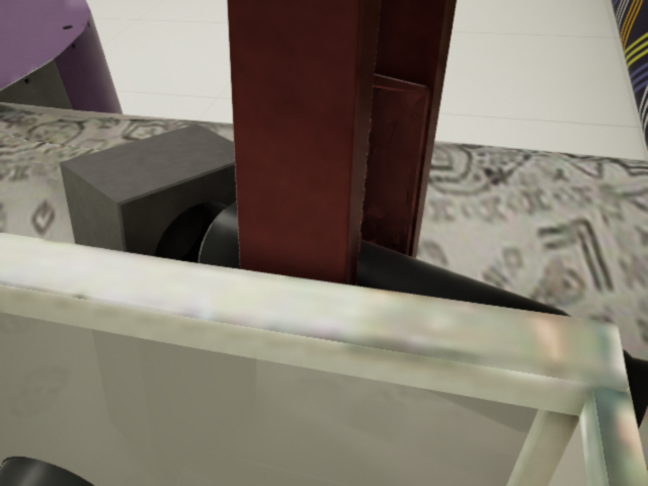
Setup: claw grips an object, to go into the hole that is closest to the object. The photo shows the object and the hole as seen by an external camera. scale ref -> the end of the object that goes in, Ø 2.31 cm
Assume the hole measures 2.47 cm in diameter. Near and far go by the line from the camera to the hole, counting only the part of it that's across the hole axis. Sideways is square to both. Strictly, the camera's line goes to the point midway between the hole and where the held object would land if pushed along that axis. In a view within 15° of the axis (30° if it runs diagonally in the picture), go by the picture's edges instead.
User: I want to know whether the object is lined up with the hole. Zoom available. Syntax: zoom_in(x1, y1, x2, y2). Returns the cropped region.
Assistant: zoom_in(100, 130, 310, 340)
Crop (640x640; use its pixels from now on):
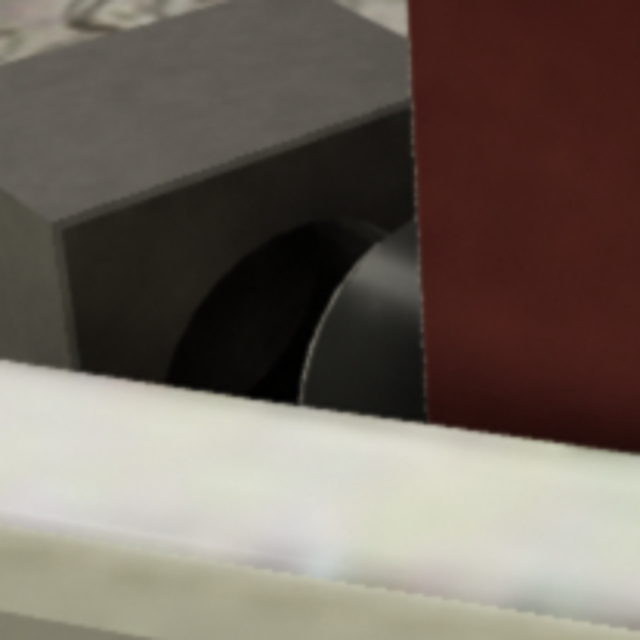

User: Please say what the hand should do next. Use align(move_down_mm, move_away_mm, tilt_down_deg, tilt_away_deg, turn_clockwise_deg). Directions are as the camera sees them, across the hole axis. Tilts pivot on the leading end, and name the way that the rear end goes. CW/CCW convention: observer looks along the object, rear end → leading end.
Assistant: align(4.2, 3.3, 10, -10, 0)

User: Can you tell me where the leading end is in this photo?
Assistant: [386, 357]

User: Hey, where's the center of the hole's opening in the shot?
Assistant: [301, 367]

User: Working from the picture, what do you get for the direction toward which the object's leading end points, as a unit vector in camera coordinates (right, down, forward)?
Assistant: [-0.87, -0.32, 0.37]

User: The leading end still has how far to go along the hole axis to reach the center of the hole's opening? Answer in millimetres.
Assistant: 9.4 mm
